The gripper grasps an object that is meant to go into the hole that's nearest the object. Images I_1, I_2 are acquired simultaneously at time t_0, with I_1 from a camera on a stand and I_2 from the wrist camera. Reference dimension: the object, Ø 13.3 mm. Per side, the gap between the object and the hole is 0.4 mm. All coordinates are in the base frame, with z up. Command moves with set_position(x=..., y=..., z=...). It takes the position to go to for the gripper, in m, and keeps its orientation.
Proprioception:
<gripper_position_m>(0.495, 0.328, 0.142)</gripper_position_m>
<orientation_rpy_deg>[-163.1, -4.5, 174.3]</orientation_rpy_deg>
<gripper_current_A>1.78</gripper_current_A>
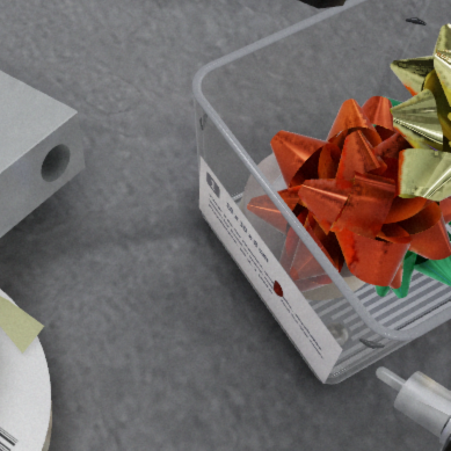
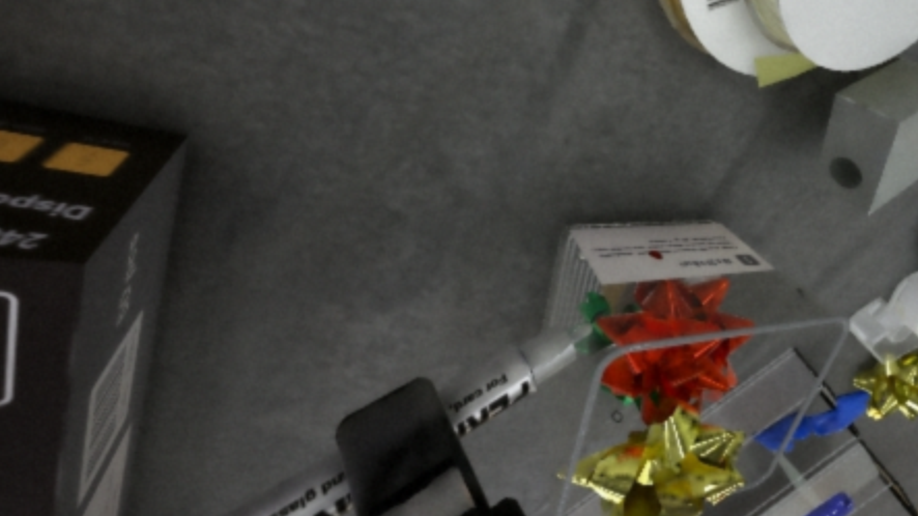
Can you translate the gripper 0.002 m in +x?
set_position(x=0.497, y=0.328, z=0.142)
